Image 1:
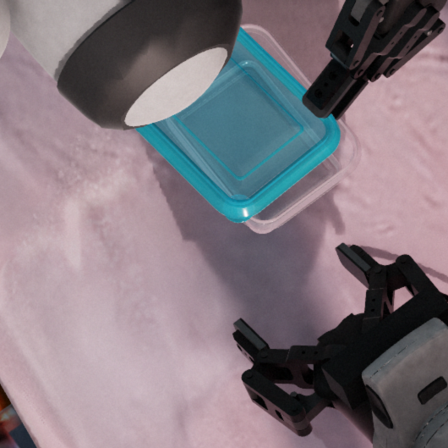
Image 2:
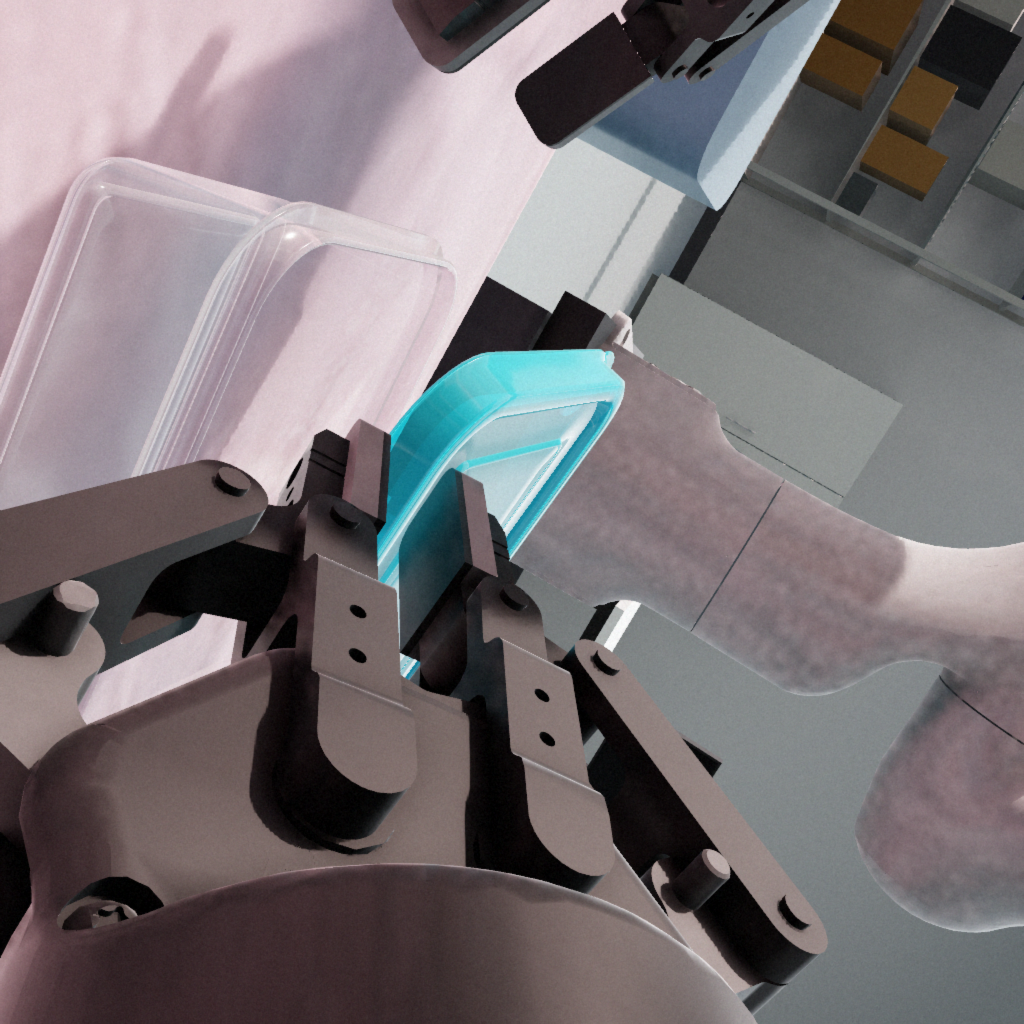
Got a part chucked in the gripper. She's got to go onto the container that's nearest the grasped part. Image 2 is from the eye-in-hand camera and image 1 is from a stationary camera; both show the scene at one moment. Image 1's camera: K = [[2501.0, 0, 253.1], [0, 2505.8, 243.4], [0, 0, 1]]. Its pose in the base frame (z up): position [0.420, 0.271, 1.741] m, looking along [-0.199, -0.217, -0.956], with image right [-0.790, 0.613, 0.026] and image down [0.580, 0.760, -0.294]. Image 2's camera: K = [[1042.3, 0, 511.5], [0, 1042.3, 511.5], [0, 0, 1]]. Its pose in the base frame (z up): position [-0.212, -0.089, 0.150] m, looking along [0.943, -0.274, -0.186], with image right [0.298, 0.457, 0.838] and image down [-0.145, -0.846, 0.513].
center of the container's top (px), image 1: (256, 122)
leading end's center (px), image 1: (226, 115)
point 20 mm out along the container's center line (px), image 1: (257, 112)
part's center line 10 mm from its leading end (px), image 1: (226, 108)
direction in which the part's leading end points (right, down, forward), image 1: [-0.01, 0.45, 0.89]
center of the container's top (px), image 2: (283, 501)
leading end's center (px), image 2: (395, 577)
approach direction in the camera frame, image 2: [-0.84, -0.51, 0.19]
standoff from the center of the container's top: 28.0 mm
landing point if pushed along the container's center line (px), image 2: (308, 522)
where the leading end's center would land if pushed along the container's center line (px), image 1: (225, 128)
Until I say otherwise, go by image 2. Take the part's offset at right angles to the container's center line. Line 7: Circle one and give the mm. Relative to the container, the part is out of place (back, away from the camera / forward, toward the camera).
Back, away from the camera, 23.0 mm
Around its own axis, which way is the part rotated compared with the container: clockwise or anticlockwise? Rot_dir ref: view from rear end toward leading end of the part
anticlockwise
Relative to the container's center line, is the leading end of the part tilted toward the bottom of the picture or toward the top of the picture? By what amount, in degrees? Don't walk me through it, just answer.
up, 9.4°
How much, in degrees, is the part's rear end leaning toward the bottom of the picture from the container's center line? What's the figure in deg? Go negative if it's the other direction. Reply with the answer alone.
9.4
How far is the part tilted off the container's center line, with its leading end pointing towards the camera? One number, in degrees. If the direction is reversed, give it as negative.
-1.5
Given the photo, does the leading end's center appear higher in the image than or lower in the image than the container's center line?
lower
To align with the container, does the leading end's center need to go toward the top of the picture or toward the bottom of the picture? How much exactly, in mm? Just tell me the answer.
up, 0.9 mm
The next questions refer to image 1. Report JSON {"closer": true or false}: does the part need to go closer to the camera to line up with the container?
{"closer": false}
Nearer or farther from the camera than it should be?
nearer
